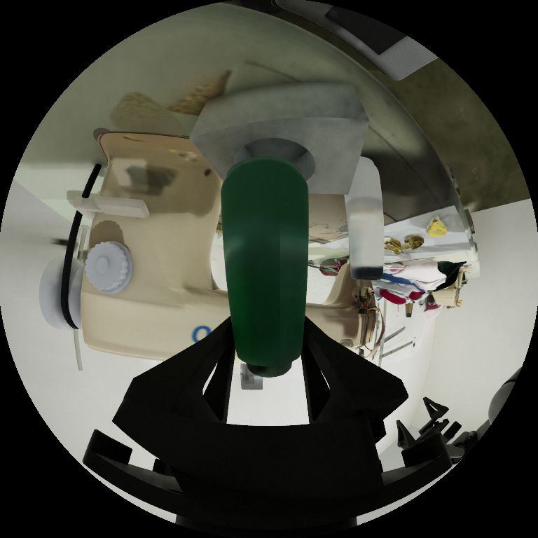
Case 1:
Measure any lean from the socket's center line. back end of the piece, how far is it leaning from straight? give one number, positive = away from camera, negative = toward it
+4°
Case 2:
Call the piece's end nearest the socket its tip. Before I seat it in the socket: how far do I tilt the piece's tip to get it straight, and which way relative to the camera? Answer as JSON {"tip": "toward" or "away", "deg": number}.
{"tip": "away", "deg": 4}
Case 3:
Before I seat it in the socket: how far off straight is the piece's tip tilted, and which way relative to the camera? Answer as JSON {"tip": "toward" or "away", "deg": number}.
{"tip": "toward", "deg": 4}
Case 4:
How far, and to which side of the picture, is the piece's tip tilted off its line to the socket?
6° to the left
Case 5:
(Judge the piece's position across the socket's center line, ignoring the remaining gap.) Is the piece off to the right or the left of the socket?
It's off to the left.
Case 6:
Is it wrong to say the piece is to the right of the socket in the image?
Yes
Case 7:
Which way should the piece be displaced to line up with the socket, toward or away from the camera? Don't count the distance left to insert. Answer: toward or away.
away
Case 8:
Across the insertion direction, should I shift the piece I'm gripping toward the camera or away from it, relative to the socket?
I should shift it away from the camera.
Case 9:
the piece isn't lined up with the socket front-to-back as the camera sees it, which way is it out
forward, toward the camera
